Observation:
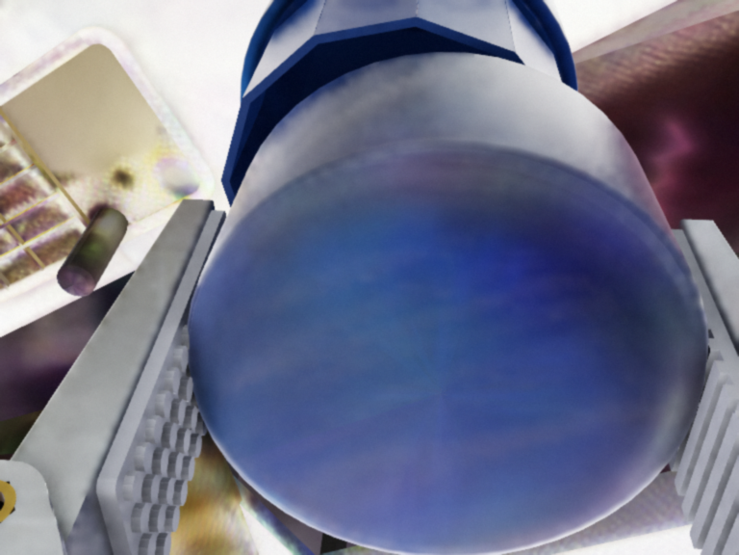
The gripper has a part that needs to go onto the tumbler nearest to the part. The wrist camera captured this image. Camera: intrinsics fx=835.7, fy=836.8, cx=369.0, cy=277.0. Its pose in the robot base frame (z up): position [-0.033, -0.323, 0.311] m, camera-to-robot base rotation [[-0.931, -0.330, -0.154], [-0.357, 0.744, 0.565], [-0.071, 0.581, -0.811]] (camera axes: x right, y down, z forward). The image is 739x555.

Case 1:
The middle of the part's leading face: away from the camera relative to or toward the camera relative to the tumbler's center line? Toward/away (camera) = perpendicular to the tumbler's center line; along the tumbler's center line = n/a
away
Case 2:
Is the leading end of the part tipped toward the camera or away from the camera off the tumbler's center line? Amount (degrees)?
away, 3 deg
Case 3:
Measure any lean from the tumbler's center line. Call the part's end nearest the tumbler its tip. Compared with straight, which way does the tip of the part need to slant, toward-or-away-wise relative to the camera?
Toward the camera
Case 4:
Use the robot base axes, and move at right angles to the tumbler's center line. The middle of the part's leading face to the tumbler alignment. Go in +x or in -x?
+x
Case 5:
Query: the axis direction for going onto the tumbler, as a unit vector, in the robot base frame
[0.00, 0.00, -1.00]
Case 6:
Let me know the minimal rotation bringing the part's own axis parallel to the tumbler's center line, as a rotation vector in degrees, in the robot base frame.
[-3, -1, 0]
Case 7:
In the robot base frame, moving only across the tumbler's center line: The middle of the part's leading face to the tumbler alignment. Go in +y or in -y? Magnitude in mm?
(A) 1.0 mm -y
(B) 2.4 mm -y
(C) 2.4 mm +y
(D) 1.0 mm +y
B
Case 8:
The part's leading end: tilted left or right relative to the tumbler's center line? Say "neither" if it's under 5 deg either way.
neither
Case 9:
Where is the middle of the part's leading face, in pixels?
(440, 254)
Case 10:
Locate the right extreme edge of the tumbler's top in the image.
(581, 202)
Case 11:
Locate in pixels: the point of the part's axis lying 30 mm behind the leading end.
(440, 373)
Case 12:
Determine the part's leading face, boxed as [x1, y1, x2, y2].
[235, 50, 654, 410]
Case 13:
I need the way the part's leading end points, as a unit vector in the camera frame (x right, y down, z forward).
[0.07, -0.54, 0.84]
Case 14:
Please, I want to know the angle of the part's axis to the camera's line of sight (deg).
31 deg
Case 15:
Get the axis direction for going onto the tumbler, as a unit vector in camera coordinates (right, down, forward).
[0.07, -0.58, 0.81]
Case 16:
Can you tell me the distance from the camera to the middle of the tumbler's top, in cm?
13.9 cm
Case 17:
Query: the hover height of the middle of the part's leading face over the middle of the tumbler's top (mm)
9.2 mm
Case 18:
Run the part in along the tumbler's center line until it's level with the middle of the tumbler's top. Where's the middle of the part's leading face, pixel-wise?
(440, 224)
